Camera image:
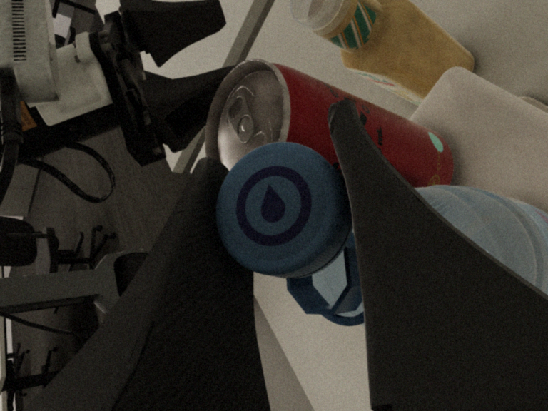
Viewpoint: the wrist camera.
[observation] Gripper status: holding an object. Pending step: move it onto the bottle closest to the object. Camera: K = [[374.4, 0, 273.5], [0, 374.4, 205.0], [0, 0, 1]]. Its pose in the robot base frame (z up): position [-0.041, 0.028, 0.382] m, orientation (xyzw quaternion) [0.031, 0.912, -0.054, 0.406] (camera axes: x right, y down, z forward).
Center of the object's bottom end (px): (292, 215)
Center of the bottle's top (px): (314, 270)
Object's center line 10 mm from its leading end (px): (278, 208)
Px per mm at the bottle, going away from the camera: 2.7
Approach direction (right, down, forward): [0.74, 0.07, 0.66]
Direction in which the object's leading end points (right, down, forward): [0.39, 0.20, 0.90]
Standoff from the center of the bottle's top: 12 mm
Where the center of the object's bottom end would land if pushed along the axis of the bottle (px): (323, 217)
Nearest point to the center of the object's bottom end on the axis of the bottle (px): (283, 272)
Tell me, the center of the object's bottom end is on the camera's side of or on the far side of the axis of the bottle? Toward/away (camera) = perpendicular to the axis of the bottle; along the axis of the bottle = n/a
Camera's side
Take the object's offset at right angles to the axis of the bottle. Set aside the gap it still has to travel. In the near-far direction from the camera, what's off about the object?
It's too near the camera.
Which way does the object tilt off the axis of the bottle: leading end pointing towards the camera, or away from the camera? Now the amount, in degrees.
Away, 25°
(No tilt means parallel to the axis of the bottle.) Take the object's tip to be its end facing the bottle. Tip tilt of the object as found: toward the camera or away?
As found, the tip is tilted 25° away from the camera.
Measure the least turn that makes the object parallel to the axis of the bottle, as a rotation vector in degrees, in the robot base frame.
[-5, 25, 0]
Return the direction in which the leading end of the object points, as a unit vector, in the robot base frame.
[0.42, 0.09, -0.90]
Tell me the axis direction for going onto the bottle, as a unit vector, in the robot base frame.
[0.00, 0.00, -1.00]
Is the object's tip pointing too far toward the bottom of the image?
Yes
